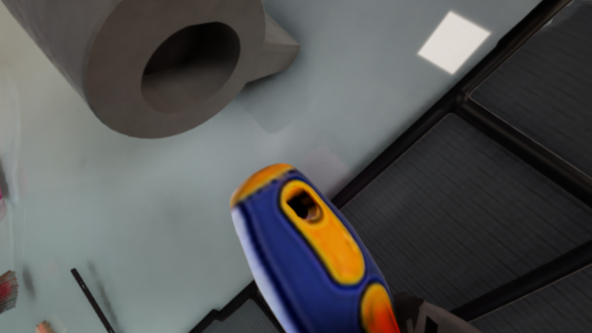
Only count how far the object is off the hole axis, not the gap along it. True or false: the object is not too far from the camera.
False
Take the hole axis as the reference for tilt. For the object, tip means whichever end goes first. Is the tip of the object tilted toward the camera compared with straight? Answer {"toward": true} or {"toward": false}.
{"toward": true}
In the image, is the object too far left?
Yes
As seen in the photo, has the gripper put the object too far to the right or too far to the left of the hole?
It has put it too far to the left.
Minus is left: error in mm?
-7.7 mm
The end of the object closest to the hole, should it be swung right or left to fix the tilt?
It should be swung left.
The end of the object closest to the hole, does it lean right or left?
It leans right.
